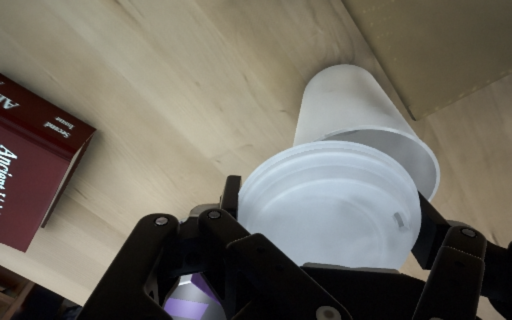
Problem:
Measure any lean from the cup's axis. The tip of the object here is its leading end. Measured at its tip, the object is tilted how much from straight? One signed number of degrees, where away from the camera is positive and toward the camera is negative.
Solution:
+9°
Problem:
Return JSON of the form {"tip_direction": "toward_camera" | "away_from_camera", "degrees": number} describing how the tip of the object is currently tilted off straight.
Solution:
{"tip_direction": "away_from_camera", "degrees": 9}
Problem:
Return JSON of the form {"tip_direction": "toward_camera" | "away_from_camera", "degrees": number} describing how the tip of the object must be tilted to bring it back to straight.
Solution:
{"tip_direction": "toward_camera", "degrees": 9}
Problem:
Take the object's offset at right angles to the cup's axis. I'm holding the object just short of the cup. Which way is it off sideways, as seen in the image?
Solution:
Left.
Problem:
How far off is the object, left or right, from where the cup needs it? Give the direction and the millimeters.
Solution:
18 mm left
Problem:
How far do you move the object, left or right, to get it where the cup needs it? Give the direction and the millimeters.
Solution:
18 mm right
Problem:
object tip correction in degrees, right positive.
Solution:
6
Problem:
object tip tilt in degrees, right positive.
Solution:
-6
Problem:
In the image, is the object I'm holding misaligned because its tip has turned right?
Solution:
No
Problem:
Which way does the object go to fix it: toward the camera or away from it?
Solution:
Away from the camera, 5 mm.
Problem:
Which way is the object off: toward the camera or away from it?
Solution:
Toward the camera, 5 mm.
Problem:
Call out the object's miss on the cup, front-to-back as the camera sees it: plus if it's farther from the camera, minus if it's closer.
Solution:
-5 mm
